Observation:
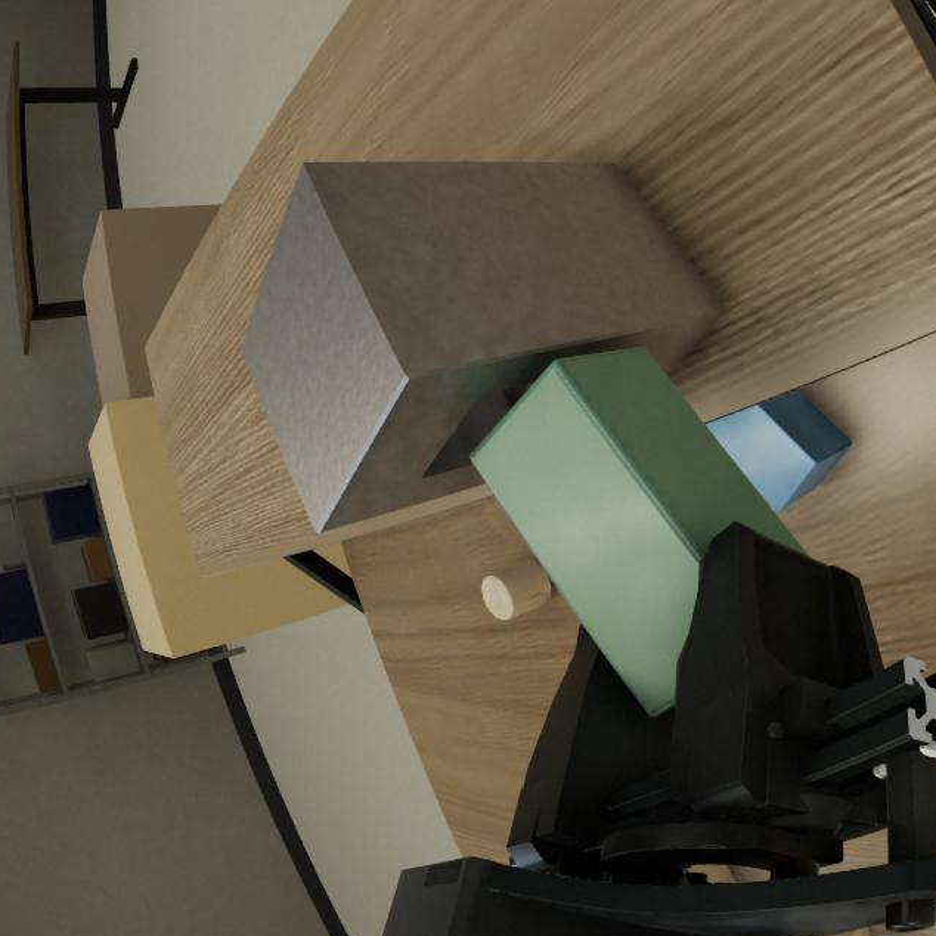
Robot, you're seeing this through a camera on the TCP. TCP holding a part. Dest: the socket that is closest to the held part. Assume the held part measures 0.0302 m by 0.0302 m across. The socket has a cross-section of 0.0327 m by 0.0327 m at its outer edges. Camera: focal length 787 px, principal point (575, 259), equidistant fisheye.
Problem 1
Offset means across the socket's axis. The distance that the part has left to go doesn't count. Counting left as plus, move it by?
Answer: 11 mm

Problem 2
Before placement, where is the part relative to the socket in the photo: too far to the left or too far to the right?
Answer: It's too far to the right.

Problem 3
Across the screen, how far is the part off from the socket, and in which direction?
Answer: 11 mm to the right

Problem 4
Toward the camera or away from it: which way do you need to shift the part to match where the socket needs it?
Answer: Away

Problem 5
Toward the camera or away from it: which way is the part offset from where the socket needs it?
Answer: Toward

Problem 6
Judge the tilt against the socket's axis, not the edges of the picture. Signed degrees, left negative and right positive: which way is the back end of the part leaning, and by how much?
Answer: +3.7°

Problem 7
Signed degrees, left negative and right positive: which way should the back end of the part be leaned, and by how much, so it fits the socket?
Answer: -3.7°
